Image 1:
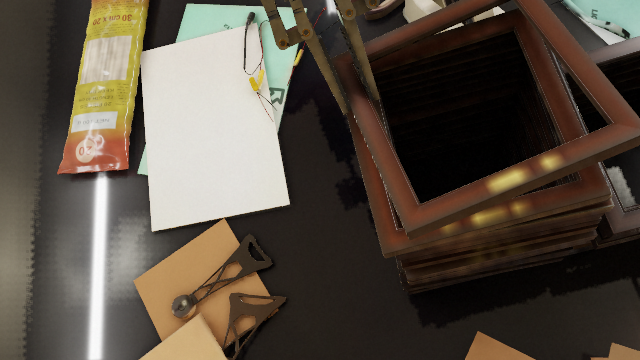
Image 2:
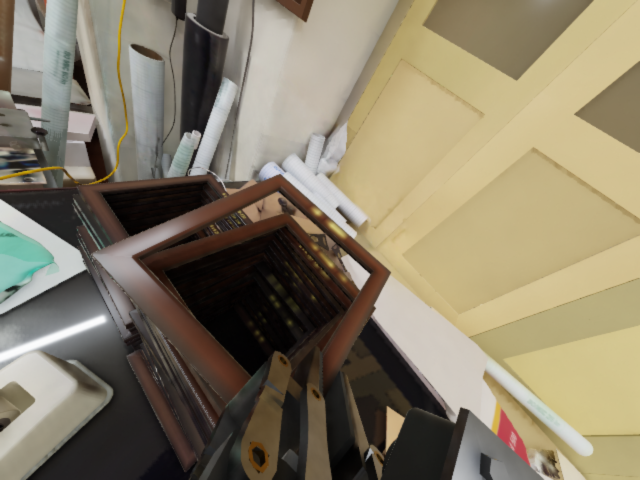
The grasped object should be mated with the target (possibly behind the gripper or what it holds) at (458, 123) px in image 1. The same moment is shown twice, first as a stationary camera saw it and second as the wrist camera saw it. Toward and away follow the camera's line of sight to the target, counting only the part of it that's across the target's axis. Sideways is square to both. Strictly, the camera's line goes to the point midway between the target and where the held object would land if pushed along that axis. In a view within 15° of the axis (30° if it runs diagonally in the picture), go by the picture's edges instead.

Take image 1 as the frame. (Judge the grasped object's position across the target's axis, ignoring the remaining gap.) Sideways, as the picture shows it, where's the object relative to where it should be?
Too far right
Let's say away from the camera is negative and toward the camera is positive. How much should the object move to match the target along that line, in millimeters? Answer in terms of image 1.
+7.8 mm
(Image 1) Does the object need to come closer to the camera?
Yes.
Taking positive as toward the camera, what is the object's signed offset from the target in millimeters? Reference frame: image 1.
-7.8 mm
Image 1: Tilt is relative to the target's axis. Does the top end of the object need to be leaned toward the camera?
Yes
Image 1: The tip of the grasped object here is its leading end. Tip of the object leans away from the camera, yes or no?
No
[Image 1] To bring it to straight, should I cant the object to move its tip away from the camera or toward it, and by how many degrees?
Tip away from the camera, 7.7°
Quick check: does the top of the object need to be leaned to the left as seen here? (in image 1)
No.
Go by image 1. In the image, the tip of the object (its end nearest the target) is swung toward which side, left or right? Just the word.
right
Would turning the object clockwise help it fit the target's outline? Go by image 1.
Yes.
